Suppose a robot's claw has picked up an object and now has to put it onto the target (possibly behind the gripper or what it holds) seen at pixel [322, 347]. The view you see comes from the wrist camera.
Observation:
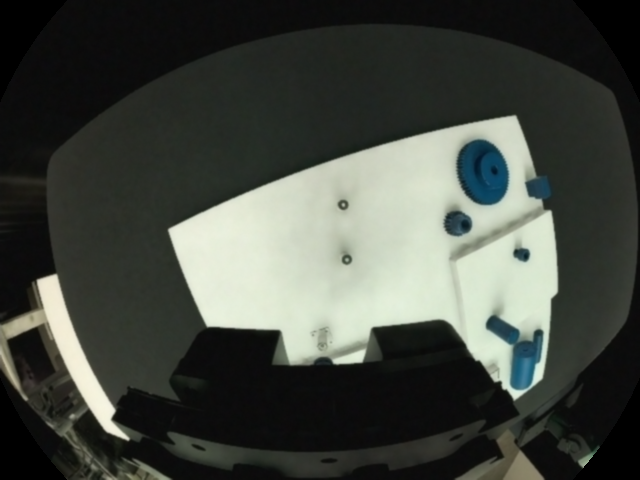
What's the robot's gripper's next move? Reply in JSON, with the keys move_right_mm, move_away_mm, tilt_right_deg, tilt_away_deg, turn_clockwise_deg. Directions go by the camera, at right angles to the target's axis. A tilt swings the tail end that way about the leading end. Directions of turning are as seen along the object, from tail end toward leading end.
{"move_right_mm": -0.1, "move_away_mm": 6.6, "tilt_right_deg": 0, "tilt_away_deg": -2, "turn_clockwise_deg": 0}

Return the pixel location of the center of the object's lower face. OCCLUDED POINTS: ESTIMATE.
(323, 364)

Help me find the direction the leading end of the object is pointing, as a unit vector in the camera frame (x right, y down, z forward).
[-0.01, -0.14, 0.99]

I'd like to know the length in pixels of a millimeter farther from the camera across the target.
1.0

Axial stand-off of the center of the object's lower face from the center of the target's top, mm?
35.0 mm

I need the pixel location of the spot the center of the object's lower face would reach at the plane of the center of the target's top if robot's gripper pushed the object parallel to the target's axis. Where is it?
(322, 340)

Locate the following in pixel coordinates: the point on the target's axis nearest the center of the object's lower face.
(323, 371)
